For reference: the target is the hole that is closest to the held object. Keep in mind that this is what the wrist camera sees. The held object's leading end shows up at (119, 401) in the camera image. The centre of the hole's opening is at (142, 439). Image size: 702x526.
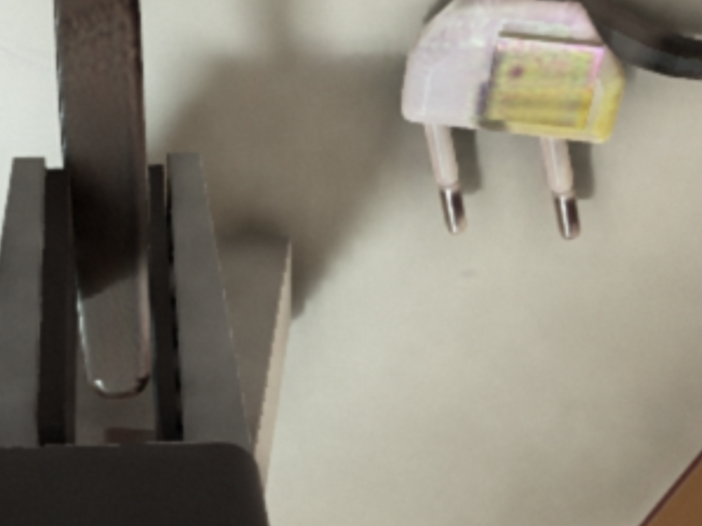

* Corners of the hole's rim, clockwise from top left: (104, 426), (187, 432), (182, 451), (97, 446)
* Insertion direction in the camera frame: [0.06, 0.84, 0.54]
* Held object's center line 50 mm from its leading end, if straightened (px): (93, 85)
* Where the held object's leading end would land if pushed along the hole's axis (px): (121, 415)

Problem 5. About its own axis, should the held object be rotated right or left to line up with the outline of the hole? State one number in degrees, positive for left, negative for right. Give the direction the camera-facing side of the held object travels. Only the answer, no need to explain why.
12

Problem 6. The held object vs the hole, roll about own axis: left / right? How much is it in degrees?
Right, 12 deg

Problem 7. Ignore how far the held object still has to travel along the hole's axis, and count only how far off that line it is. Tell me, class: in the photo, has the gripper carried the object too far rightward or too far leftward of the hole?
It has carried it too far leftward.

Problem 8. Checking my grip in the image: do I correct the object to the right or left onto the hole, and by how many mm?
Right, 3 mm

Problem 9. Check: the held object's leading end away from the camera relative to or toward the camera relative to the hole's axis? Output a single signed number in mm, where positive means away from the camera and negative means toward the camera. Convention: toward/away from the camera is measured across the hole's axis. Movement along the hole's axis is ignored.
6

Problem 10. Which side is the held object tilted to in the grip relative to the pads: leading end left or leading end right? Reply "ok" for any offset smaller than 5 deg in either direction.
ok
